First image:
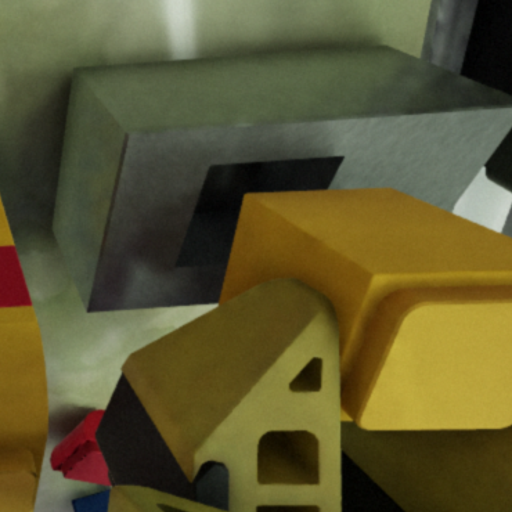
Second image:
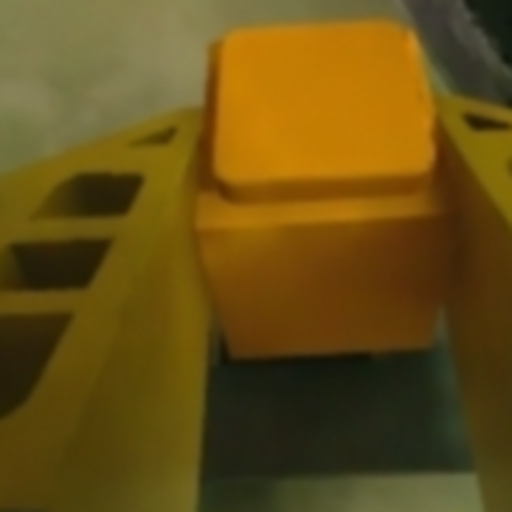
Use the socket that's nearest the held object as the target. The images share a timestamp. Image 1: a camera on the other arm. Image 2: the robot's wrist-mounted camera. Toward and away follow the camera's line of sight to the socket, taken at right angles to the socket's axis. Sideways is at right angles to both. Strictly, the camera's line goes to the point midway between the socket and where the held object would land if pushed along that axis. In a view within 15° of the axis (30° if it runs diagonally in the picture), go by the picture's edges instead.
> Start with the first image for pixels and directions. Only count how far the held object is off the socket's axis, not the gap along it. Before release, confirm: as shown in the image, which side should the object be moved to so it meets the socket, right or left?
Left
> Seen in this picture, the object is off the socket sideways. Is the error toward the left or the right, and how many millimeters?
Toward the right, 1.4 mm
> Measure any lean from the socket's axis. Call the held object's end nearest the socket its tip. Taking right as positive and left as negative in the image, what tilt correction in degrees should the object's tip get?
7°
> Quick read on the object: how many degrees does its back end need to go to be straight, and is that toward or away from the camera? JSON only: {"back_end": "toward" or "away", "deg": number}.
{"back_end": "away", "deg": 12}
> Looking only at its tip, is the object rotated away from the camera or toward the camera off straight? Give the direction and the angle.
Away from the camera, 12°
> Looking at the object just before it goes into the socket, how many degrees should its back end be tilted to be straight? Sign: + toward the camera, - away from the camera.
-12°
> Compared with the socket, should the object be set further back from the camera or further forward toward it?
Further forward
